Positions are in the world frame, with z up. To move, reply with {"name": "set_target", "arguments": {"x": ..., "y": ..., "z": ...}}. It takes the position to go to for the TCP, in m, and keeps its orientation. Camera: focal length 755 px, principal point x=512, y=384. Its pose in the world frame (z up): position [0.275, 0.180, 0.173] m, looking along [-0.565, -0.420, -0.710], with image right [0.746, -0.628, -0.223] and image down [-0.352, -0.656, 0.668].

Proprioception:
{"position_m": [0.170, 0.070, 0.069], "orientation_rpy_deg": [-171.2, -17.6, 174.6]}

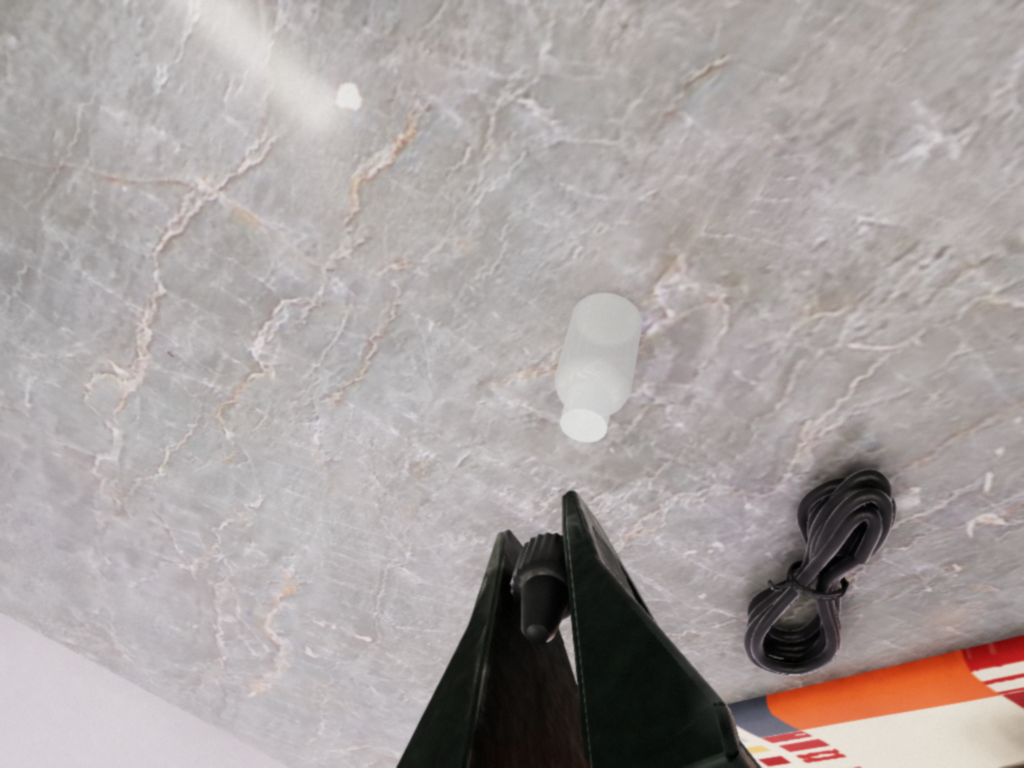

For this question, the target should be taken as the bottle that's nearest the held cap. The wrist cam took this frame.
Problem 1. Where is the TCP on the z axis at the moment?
0.069
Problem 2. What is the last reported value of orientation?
[-171.2, -17.6, 174.6]
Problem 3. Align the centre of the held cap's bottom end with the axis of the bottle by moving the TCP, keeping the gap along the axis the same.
{"name": "set_target", "arguments": {"x": 0.176, "y": 0.076, "z": 0.069}}
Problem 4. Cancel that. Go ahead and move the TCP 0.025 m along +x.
{"name": "set_target", "arguments": {"x": 0.195, "y": 0.070, "z": 0.069}}
